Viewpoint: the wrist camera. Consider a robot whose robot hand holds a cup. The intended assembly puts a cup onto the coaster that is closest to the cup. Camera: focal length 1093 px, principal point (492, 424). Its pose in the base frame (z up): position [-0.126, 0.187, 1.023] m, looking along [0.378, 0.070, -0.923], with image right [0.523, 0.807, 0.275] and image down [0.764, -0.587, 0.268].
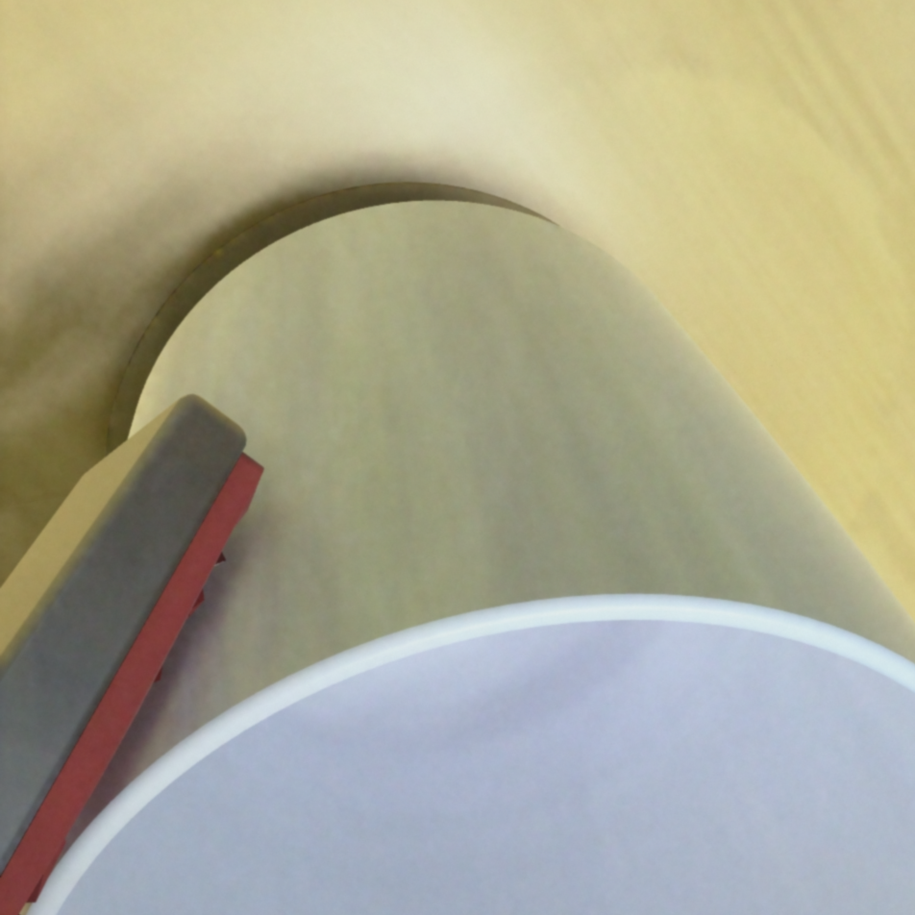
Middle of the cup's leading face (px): (431, 490)
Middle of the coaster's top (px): (411, 480)
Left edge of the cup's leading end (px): (128, 501)
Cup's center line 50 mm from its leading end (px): (478, 698)
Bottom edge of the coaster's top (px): (417, 738)
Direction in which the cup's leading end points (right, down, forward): [-0.15, -0.39, 0.91]
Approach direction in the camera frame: [-0.28, -0.27, 0.92]
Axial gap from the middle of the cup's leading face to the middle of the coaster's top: 27 mm
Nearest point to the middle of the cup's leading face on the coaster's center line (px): (449, 537)
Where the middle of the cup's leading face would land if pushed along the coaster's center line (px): (395, 438)
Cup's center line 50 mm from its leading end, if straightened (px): (537, 644)
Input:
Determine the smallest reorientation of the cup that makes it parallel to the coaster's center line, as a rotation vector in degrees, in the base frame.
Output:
[-10, -2, 0]
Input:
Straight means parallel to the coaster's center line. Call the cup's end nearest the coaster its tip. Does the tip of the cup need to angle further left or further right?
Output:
Further left
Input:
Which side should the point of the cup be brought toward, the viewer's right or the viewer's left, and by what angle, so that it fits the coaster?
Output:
The viewer's left, 7.3°
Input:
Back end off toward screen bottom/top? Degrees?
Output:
Toward screen bottom, 6.8°
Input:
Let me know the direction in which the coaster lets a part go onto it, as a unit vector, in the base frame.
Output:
[0.00, 0.00, -1.00]
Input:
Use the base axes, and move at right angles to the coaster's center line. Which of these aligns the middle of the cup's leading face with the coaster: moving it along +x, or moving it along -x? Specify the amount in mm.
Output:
+x, 8 mm
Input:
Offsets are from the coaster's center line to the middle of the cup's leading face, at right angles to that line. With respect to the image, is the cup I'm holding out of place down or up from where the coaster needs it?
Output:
up
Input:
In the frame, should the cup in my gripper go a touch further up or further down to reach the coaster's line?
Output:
down
